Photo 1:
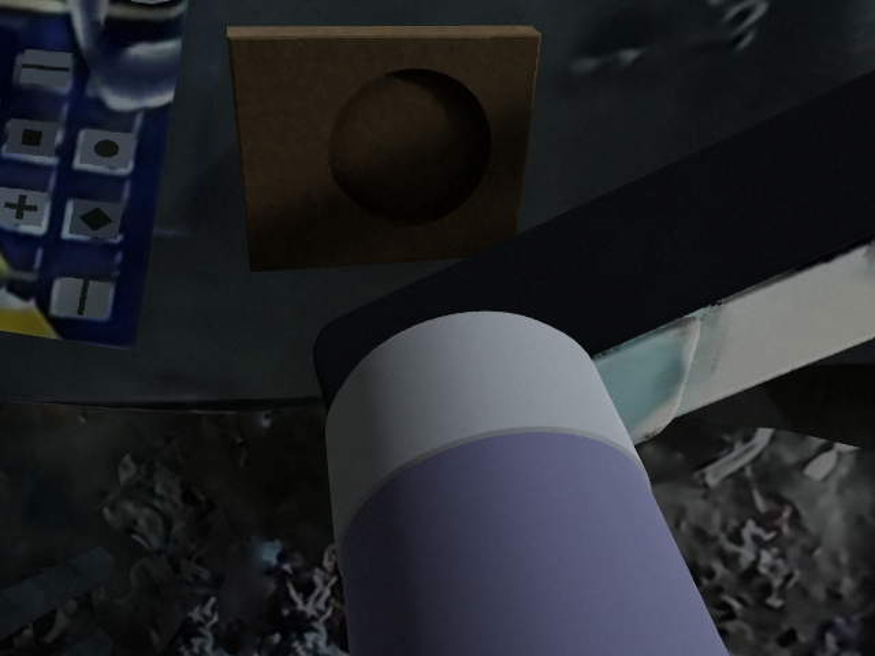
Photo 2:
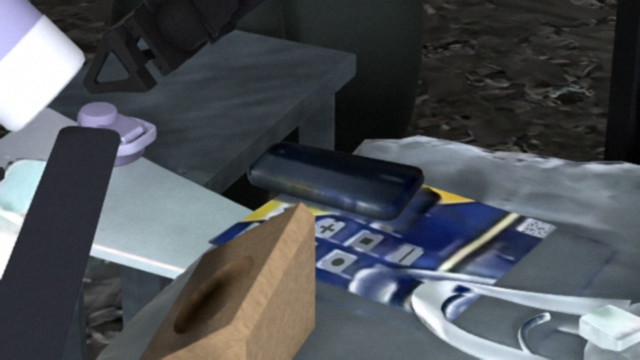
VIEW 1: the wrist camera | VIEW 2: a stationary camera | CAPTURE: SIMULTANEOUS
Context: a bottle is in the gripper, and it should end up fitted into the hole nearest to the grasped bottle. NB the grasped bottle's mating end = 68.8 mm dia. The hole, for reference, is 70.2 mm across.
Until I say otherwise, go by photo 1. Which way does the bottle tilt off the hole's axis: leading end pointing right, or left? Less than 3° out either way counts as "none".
right
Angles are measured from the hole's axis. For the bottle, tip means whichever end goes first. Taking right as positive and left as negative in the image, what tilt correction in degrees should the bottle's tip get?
-4°
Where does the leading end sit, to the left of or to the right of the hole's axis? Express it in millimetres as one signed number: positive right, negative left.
-17
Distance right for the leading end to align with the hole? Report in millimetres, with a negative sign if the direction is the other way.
17
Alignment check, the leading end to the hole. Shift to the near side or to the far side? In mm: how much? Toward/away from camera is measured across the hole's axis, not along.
7 mm to the far side
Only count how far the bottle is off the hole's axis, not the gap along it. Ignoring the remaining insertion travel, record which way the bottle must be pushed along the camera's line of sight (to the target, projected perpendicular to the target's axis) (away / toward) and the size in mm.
Away, 7 mm
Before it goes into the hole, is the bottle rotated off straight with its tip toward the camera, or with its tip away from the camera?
It's rotated with its tip toward the camera.
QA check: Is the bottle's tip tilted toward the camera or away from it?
The tip is tilted 5° toward the camera.
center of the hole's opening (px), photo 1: (411, 152)
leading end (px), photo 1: (460, 405)
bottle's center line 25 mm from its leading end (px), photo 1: (482, 484)
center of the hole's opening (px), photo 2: (213, 294)
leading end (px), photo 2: (51, 96)
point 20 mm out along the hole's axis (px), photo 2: (193, 273)
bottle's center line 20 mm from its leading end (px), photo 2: (28, 75)
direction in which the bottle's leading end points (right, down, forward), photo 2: [0.70, 0.68, 0.20]
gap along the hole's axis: 165 mm
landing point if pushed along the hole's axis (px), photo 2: (224, 276)
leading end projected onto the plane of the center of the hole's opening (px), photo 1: (367, 153)
